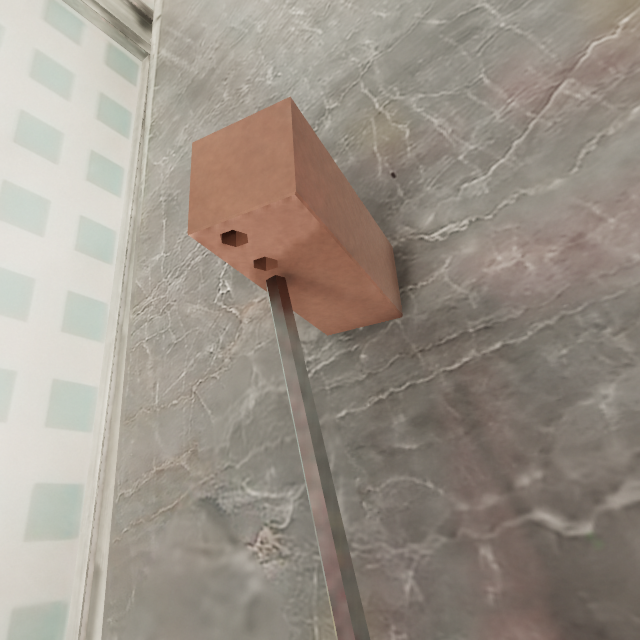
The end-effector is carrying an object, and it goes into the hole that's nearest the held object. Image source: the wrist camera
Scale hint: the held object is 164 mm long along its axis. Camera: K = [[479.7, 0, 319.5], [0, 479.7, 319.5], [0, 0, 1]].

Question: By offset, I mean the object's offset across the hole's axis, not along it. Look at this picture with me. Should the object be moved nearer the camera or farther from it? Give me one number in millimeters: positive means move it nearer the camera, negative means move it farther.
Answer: +3 mm
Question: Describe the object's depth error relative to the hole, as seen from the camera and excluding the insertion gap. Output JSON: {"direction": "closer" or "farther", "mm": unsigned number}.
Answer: {"direction": "farther", "mm": 3}
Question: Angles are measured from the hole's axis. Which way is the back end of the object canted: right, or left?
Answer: It's canted right.
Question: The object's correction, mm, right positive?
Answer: -2 mm
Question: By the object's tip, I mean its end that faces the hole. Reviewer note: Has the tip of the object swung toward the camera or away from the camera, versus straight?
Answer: The tip has swung 15° away from the camera.
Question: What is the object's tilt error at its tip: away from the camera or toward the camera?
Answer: The tip is off by 15° away from the camera.
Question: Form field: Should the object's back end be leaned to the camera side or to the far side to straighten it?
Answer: The back end should be leaned 15° to the far side.
